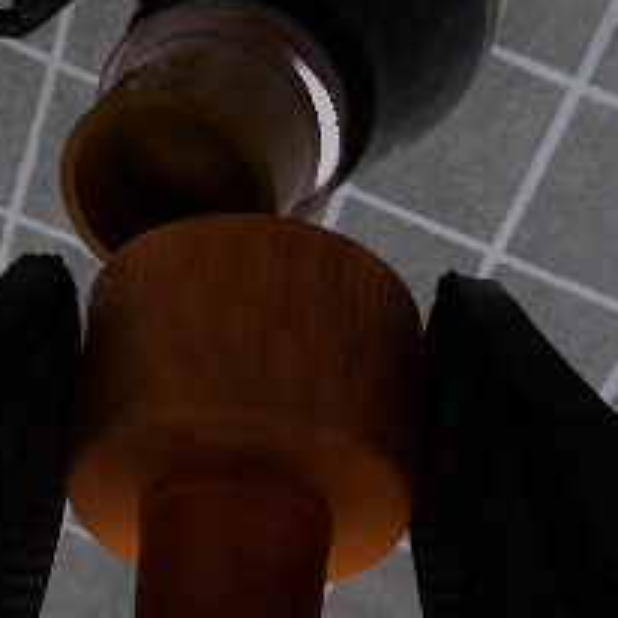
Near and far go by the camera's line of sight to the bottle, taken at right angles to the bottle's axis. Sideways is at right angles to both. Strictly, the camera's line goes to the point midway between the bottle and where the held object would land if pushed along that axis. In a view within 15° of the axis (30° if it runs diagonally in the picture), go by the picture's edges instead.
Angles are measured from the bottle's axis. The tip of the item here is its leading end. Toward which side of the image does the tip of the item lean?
Left
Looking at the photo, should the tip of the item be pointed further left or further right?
It should be pointed further right.
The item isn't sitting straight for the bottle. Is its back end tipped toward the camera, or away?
Away
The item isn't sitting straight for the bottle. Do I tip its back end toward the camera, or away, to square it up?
Toward
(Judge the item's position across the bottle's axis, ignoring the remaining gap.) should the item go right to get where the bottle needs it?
no
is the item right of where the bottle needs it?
yes
